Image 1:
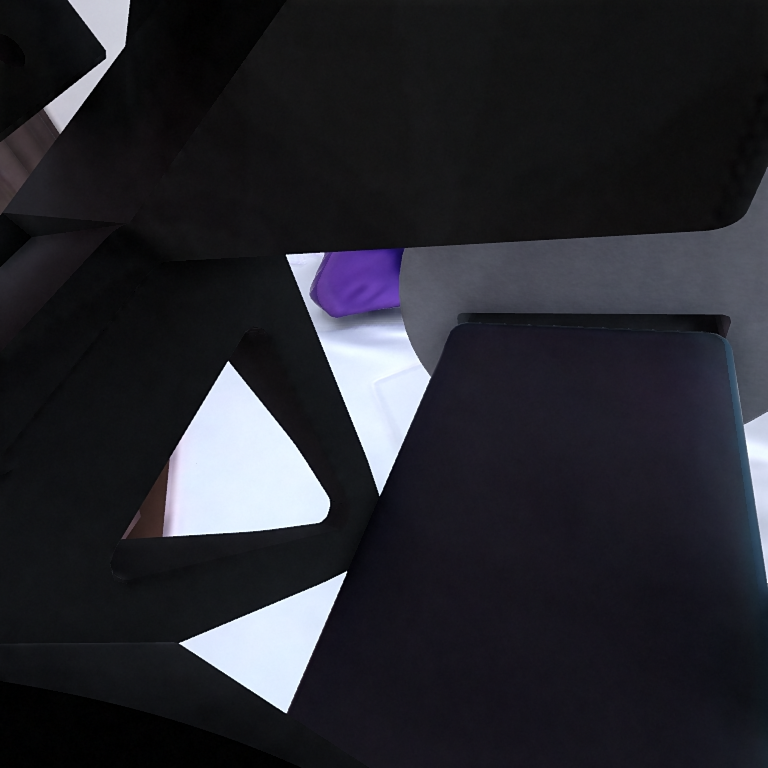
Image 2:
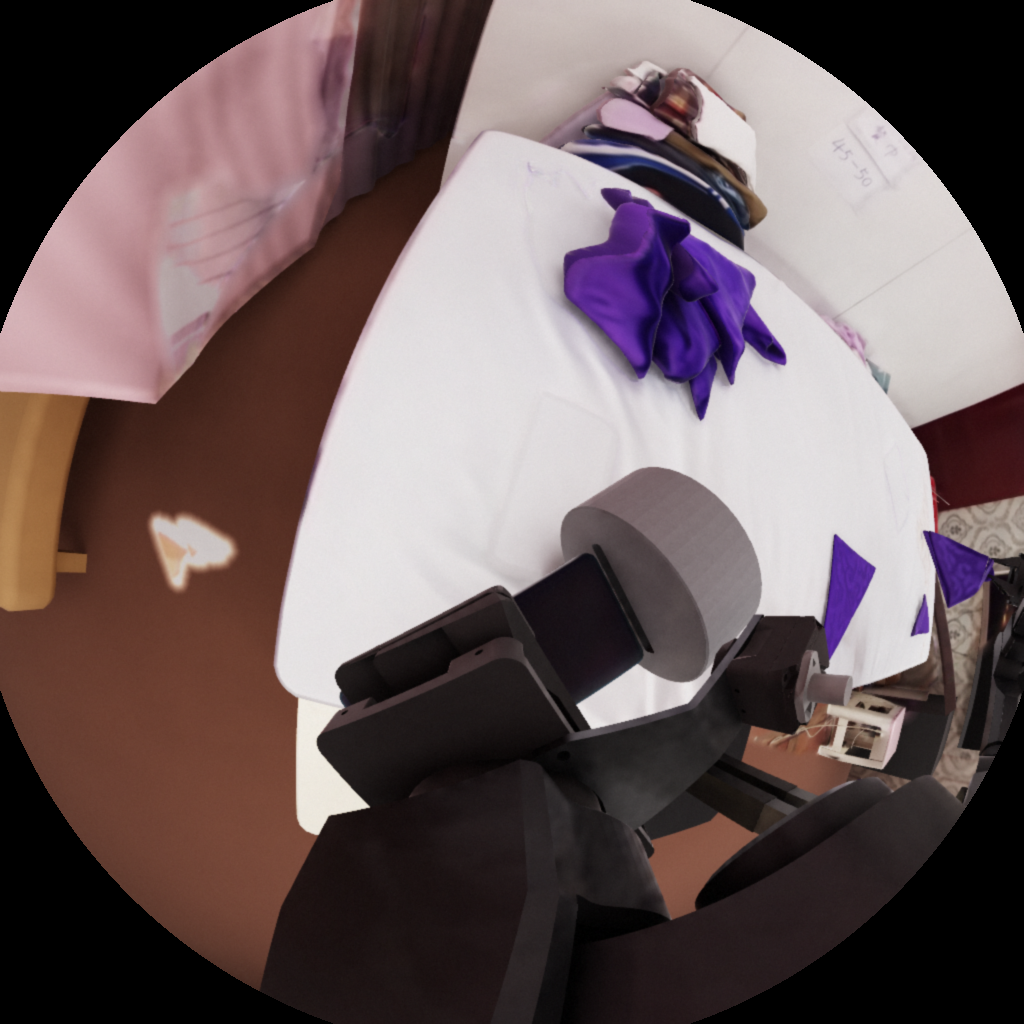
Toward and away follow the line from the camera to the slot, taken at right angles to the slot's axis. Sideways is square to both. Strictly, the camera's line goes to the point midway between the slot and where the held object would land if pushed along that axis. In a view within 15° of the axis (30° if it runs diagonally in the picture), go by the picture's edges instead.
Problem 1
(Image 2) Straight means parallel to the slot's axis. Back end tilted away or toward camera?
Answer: away

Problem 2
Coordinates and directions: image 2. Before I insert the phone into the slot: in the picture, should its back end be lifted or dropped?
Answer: Dropped

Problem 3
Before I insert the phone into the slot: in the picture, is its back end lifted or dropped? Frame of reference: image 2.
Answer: Lifted

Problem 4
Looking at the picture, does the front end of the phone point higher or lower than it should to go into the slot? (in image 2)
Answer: lower
